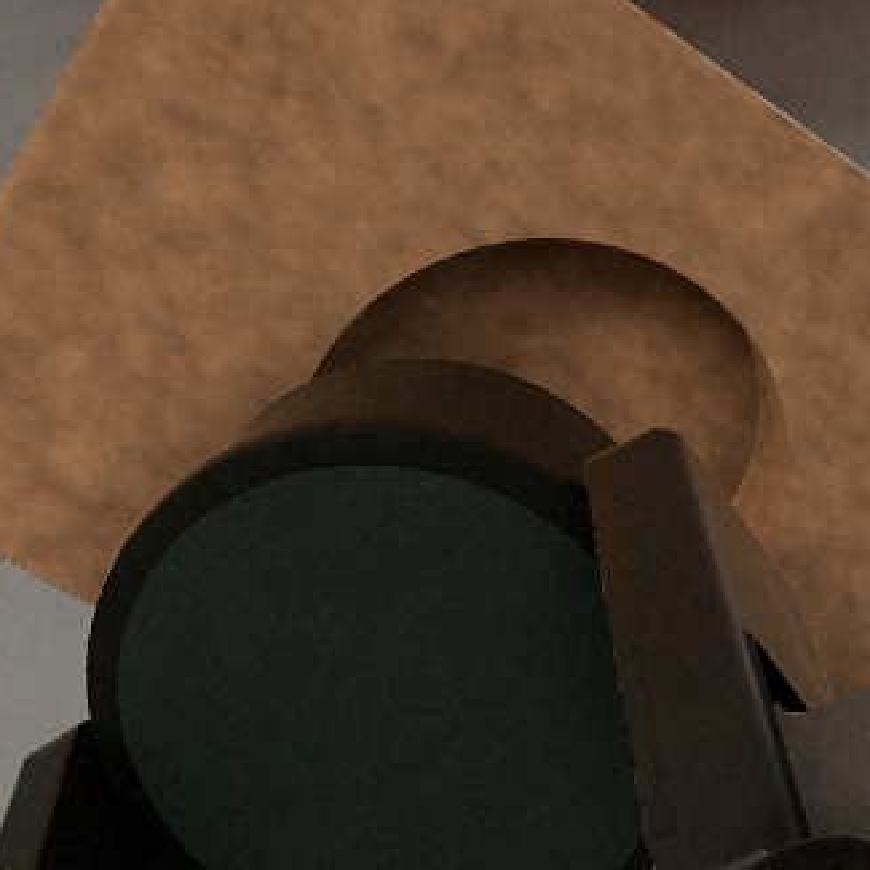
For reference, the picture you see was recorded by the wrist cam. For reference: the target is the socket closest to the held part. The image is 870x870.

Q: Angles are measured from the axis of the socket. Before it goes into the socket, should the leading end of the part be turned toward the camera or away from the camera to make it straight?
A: toward
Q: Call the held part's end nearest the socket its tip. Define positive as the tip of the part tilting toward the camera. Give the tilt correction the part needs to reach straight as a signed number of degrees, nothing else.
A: 4
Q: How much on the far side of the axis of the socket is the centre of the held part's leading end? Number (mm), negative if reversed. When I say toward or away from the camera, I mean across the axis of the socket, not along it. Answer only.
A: 8.1
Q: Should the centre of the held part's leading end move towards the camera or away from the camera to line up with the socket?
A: Towards
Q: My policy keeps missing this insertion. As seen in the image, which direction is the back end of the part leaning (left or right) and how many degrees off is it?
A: Left, 9 degrees
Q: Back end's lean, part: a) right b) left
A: b
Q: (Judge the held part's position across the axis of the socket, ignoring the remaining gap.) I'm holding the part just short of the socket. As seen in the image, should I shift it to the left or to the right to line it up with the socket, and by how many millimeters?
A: To the right, 10.4 mm
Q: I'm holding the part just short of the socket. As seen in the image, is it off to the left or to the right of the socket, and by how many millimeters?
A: To the left, 10.4 mm
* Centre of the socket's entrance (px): (540, 478)
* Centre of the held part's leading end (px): (431, 592)
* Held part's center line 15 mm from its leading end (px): (400, 686)
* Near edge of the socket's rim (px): (528, 238)
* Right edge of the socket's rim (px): (789, 460)
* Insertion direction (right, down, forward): [-0.03, -0.37, 0.93]
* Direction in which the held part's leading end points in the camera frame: [0.12, -0.32, 0.94]
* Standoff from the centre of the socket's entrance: 4.4 mm
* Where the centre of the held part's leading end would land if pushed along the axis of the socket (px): (431, 566)
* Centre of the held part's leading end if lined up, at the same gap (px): (544, 501)
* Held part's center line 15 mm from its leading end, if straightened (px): (430, 696)
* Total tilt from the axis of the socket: 9°
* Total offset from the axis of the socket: 13.2 mm
